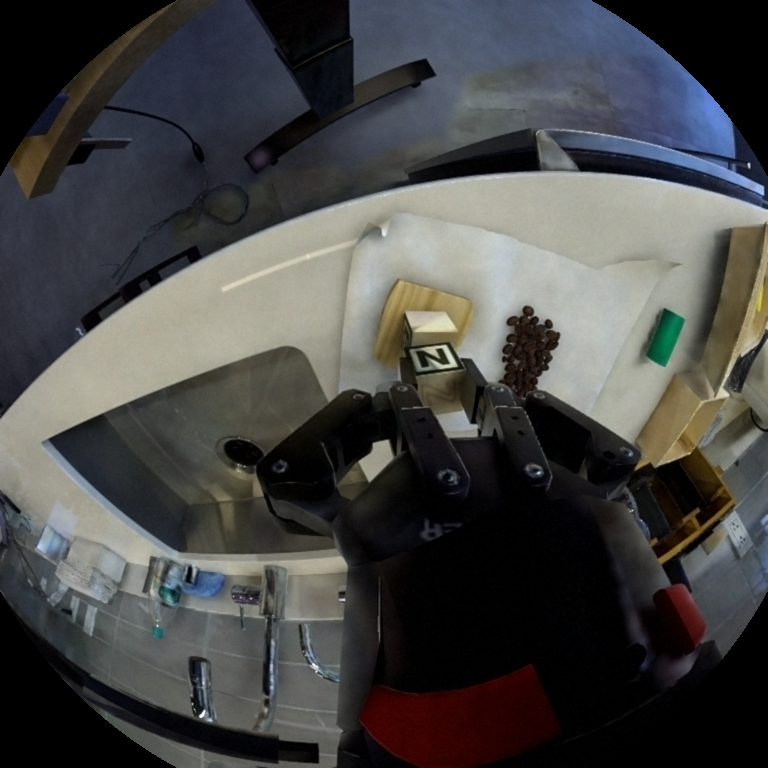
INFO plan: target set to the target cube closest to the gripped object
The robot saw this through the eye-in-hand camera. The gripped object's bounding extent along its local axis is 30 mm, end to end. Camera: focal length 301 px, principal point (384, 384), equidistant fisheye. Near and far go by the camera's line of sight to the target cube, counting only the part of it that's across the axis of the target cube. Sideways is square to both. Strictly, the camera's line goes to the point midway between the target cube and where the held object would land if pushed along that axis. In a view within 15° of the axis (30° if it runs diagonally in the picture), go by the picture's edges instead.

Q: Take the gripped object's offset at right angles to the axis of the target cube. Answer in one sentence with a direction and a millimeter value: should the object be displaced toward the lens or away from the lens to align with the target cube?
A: It should be displaced 4.3 mm toward the lens.

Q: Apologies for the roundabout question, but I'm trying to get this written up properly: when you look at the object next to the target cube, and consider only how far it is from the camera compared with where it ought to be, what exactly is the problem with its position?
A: It's too far from the camera

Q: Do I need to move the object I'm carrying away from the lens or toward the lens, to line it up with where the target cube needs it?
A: I need to move it toward the lens.

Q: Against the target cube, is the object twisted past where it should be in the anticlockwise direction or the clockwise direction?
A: anticlockwise

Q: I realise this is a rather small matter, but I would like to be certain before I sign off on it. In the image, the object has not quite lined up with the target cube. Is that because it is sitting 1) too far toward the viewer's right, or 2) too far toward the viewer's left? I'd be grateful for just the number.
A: 2

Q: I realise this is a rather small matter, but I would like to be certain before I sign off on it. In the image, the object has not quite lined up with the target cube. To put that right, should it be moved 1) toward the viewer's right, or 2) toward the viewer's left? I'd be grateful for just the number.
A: 1
